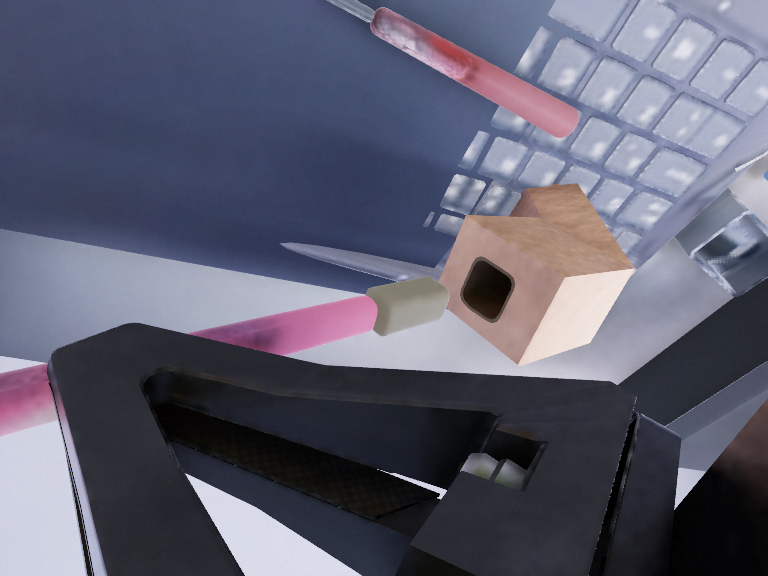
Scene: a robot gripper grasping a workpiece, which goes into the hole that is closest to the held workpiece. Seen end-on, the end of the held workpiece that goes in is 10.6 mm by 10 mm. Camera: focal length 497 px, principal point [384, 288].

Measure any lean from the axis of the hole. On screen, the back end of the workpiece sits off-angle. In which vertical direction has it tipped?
Down
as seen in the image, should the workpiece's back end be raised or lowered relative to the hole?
it should be raised.
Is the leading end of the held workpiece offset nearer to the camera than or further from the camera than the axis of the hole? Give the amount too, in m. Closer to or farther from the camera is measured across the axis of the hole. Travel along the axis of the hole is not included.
0.0033 m nearer
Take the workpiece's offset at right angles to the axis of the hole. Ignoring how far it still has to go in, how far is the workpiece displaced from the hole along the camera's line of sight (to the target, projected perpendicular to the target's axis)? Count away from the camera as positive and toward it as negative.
-3.3 mm
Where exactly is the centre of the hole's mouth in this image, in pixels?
[485, 290]
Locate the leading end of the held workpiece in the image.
[434, 297]
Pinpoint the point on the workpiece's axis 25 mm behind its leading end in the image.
[367, 315]
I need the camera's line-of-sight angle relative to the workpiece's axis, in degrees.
42
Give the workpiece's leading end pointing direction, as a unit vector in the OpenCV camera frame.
[0.72, -0.16, 0.68]
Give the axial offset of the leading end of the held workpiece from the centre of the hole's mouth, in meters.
0.0284
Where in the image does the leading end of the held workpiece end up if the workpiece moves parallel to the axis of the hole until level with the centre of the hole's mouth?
[494, 289]
